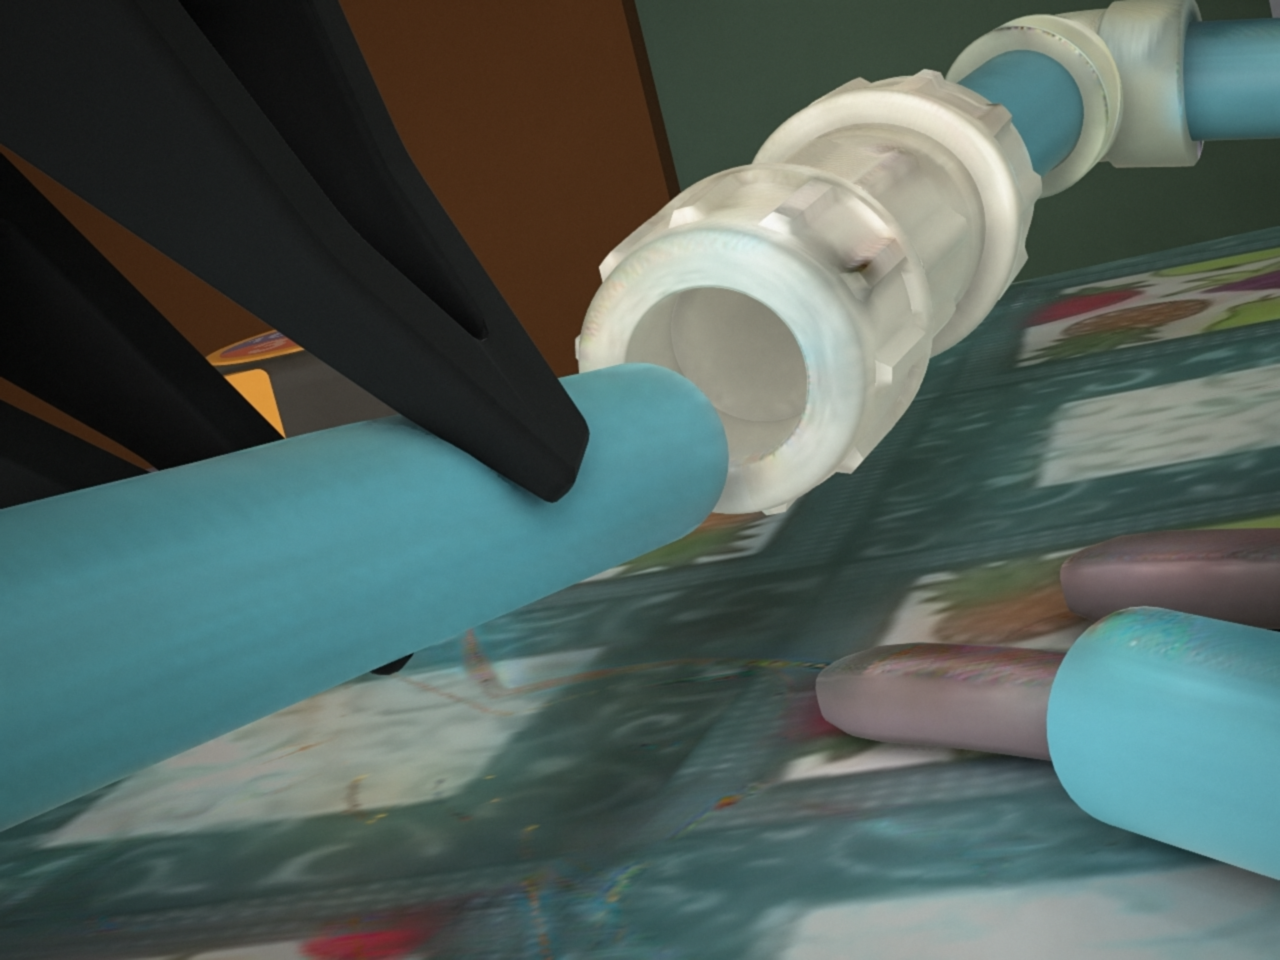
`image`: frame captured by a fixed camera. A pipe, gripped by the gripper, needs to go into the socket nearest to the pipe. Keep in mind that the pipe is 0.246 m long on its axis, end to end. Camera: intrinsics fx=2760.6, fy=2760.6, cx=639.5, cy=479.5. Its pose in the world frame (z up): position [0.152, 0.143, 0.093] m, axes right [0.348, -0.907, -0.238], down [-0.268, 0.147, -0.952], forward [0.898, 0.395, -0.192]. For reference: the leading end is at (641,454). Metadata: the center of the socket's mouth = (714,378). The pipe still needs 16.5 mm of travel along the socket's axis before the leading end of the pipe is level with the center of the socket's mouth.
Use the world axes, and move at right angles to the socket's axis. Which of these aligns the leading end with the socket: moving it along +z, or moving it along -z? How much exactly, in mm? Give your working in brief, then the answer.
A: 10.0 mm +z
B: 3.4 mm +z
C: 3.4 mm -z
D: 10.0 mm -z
Move right ≈ 3.2 mm, along [0.01, -0.96, -0.27]
Move down in the image ≈ -4.4 mm, along [0.05, 0.27, -0.96]
z: 3.2 × -0.27 + -4.4 × -0.96 = 3.4 mm
Final answer: B
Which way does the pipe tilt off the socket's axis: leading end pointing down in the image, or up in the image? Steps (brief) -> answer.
Leading end at (641,454)
50 mm back along its center line: (456,516)
If it were straight, that would be at (468,613)
The difference has a component of 92.1 px up in the image
At about 9.69 px/mm, that's 92.1 / 9.69 = 9.5 mm
Its back end leans asin(9.5 / 50) = 11° that way, so its leading end points down in the image
Final answer: down
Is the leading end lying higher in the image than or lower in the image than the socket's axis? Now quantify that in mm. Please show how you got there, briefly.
Leading end at (641,454), socket at (714,378)
Gap along the axis ≈ 16.5 mm
Pushed straight in, it lands at (688,410)
Its miss has a component of 35.5 px down in the image
Scale that way ≈ 8.11 px/mm
Offset = 35.5 / 8.11 = 4.4 mm
Final answer: lower, 4.4 mm
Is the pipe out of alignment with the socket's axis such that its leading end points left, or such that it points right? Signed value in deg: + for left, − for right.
-2
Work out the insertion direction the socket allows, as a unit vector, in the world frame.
[1.00, 0.00, 0.05]
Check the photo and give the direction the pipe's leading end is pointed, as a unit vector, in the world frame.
[0.99, 0.03, -0.14]
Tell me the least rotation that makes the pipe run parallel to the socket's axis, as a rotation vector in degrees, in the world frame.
[0, -11, -1]
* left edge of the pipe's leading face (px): (555,443)
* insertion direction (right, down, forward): [0.34, -0.32, 0.89]
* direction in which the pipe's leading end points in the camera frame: [0.35, -0.13, 0.93]
